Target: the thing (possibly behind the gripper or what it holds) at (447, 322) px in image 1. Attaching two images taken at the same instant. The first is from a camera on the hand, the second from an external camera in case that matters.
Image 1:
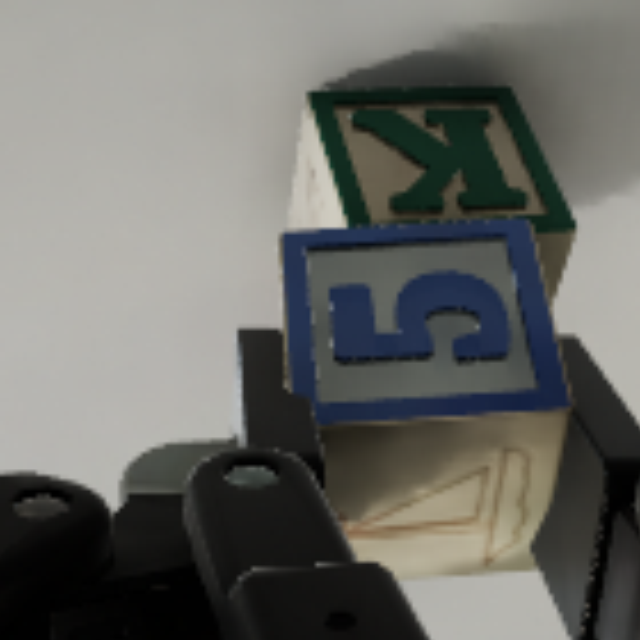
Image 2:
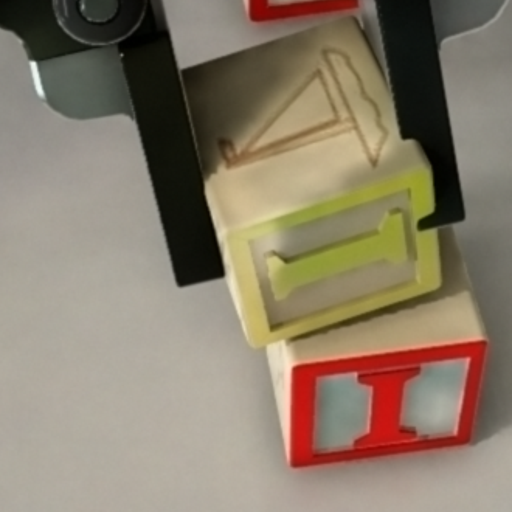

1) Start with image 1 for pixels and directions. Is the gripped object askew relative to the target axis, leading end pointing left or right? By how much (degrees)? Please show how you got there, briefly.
Leading end at [401, 312]
20 mm back along its center line: [418, 440]
If it were straight, that would be at [441, 438]
The difference has a component of 22.4 px left
At about 8.73 px/mm, that's 22.4 / 8.73 = 2.6 mm
Its tail end leans asin(2.6 / 20) = 7° that way, so its leading end points right
So: 7° right
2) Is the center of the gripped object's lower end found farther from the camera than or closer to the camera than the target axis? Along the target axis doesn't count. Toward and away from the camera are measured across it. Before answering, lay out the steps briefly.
Image 1: leading end at [401, 312], target at [447, 322]
Image 2: leading end at [314, 240], target at [369, 269]
Let g be the gap along the axis, d the offset away from image 1's camera, and s the offset to the right in image 1
s ≈ -5.1 mm
In image 1 it looks -3.0 mm out along the axis: 0.77 g + 0.64 d + 0.01 s = -3.0
In image 2 it looks 3.6 mm out along the axis: 0.6 g - 0.63 d + 0.49 s = 3.6
Solving: g = 2.4 mm, d = -7.4 mm
So: Closer
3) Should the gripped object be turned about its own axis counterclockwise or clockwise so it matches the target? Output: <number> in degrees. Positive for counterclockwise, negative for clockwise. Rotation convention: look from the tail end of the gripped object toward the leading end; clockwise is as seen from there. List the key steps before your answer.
Across its leading end, its midline runs from [281, 318] to [519, 305]
Matched to the target, that would run from [282, 307] to [517, 316]
So it's rolled about 8° counterclockwise
So: -8
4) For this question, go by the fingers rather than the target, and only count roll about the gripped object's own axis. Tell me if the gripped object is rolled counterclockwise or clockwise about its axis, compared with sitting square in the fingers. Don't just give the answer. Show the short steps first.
Across its leading end, its midline runs from [281, 318] to [519, 305]
Square in the fingers, that would run from [281, 309] to [517, 314]
So it's rolled about 6° counterclockwise
So: Counterclockwise
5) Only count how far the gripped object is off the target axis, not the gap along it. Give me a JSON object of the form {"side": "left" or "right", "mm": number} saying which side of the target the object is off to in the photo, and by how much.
{"side": "left", "mm": 5.1}
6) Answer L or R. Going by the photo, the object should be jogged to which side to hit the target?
R
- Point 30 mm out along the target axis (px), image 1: [511, 511]
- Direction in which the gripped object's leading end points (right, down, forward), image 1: [0.00, -0.71, 0.70]
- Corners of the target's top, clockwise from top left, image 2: [256, 202], [441, 179], [491, 340], [290, 367]
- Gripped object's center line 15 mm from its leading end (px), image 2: [303, 180]
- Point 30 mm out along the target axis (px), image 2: [379, 138]
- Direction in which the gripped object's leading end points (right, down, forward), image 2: [0.16, 0.66, 0.74]
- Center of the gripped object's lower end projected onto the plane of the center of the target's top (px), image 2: [314, 249]
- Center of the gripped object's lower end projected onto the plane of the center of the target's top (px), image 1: [397, 298]
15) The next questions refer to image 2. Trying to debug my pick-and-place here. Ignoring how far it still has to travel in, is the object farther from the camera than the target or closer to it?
Farther
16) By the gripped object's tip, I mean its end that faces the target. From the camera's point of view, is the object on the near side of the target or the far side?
The far side.
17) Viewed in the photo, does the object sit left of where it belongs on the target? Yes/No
Yes
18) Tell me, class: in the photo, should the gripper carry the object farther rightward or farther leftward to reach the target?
It should carry it farther rightward.
